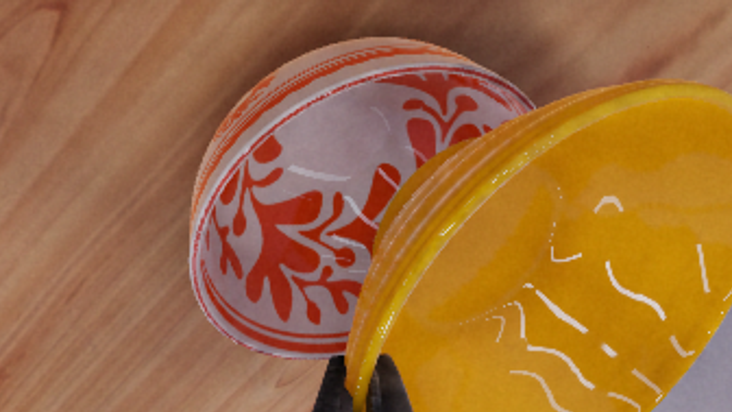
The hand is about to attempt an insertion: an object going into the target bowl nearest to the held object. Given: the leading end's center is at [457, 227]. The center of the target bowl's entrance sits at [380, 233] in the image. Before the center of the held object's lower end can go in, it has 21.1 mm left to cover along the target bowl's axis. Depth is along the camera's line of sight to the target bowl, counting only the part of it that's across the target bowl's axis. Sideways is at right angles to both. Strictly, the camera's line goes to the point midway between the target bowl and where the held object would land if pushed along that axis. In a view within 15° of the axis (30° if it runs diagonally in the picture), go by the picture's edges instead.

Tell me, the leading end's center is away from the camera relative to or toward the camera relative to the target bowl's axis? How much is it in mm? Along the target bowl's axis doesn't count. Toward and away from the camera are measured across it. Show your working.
Leading end at [457, 227], target bowl at [380, 233]
Gap along the axis ≈ 21.1 mm
Pushed straight in, it lands at [426, 178]
Its miss has a component of 22.6 px toward the camera
Scale that way ≈ 2.26 px/mm
Offset = 22.6 / 2.26 = 10.0 mm
Answer: Toward, 10.0 mm
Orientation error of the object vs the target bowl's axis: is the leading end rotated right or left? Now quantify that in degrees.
Left, 12 degrees
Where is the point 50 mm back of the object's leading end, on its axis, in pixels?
[577, 333]
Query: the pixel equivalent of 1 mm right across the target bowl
3.3
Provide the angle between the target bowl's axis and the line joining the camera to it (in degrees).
49 degrees
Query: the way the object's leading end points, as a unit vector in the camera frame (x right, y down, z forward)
[-0.53, -0.57, 0.63]
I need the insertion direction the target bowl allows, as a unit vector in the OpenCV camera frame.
[-0.37, -0.72, 0.59]
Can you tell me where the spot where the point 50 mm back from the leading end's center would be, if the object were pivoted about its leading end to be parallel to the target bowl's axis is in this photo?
[543, 363]
